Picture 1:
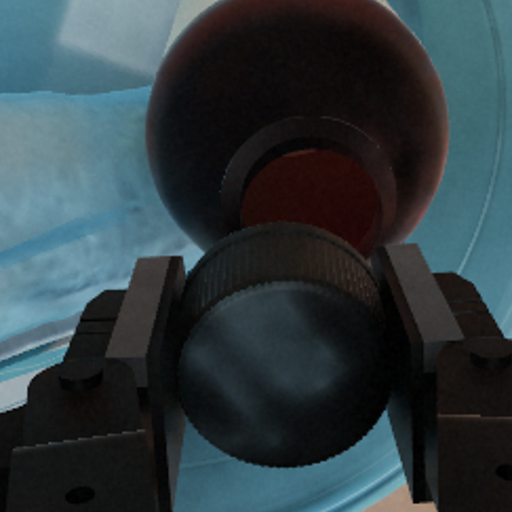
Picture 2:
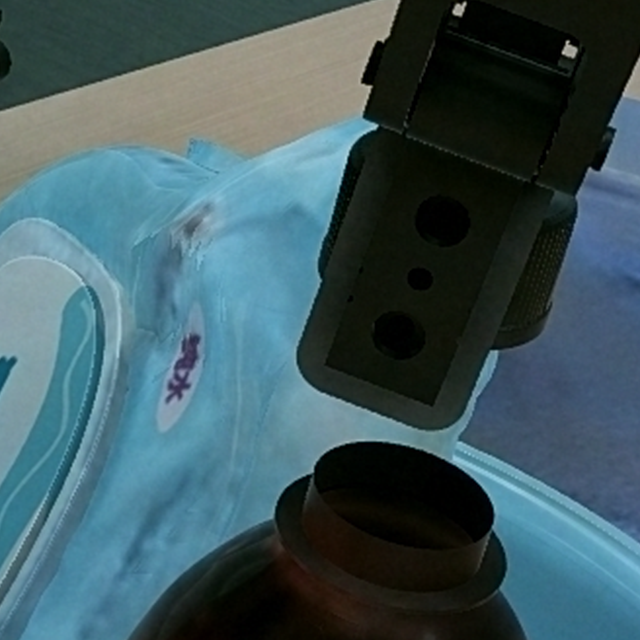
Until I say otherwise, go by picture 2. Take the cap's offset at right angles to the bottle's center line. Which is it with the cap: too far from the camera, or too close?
Too far from the camera, 6.4 mm.

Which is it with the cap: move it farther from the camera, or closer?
Move it closer to the camera, 6.4 mm.

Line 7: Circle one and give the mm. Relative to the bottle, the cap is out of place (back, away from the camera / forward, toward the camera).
Back, away from the camera, 6.4 mm

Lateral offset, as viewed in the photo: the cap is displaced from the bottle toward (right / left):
Left

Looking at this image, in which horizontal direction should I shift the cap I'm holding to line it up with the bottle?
To the right.

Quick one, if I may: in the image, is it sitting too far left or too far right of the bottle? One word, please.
left
